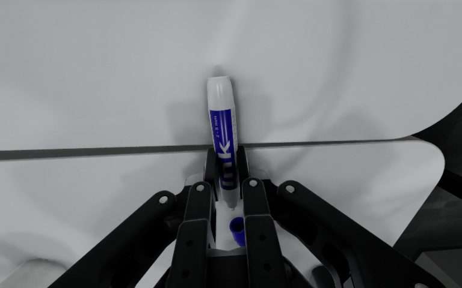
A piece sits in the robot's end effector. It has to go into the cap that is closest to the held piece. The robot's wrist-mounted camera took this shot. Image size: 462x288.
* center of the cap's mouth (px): [238, 224]
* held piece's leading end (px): [232, 209]
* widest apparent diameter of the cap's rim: 15 px
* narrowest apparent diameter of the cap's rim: 13 px
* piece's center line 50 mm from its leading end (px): [228, 166]
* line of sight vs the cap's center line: 37.3°
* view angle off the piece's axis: 40.4°
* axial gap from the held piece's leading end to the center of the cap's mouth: 23.7 mm
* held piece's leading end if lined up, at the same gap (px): [232, 209]
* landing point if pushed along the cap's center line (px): [238, 225]

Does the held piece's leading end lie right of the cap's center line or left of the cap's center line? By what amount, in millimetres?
left, 0.2 mm

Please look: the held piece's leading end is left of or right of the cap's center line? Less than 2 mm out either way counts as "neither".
neither

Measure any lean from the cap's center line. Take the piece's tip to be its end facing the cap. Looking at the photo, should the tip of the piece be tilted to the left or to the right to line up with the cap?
To the right.

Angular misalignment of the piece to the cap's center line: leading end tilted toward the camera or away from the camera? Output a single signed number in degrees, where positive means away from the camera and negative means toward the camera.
2.7

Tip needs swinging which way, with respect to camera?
Toward the camera.

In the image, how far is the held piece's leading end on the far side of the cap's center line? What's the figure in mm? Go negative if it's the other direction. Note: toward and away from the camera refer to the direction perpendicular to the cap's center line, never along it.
-0.2
